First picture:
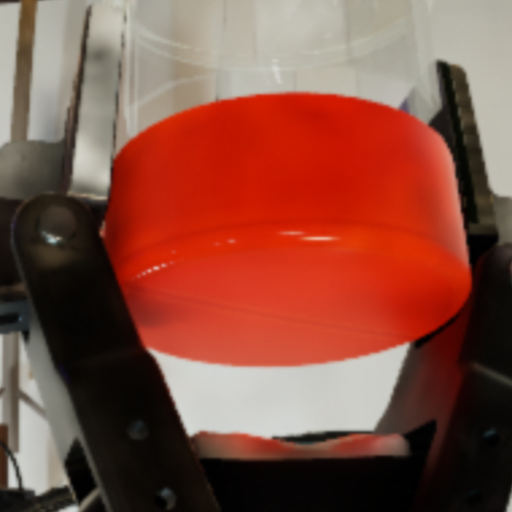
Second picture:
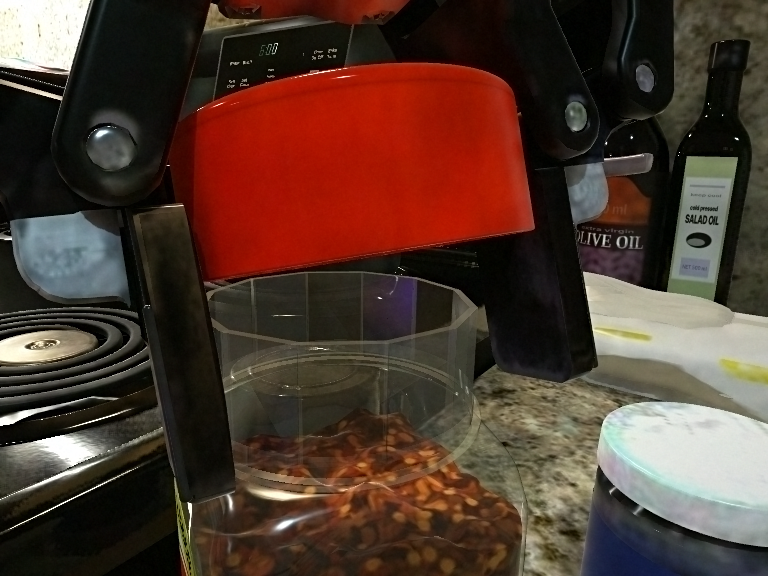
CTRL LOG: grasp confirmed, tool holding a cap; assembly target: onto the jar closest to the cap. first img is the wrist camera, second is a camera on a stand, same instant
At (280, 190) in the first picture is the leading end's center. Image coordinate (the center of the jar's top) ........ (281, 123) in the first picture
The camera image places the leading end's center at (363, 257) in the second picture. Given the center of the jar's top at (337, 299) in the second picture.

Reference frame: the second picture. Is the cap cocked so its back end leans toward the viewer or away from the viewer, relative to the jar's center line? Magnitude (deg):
11° away
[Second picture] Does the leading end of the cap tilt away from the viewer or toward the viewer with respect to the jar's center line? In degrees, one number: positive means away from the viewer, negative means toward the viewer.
-11
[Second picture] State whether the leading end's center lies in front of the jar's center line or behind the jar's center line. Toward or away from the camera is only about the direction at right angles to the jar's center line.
In front
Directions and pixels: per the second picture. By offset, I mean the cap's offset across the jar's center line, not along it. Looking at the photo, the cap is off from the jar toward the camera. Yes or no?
Yes
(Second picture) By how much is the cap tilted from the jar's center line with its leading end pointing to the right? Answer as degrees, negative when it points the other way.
10
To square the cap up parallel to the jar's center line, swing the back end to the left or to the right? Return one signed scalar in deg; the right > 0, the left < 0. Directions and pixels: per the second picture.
10
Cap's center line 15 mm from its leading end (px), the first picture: (284, 274)
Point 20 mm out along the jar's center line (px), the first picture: (287, 248)
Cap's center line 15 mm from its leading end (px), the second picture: (349, 168)
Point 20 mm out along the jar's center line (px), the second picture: (337, 188)
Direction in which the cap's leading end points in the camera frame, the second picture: [0.16, 0.99, 0.05]
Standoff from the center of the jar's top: 9.0 mm
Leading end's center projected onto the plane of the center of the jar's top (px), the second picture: (363, 308)
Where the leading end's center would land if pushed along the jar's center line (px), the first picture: (278, 138)
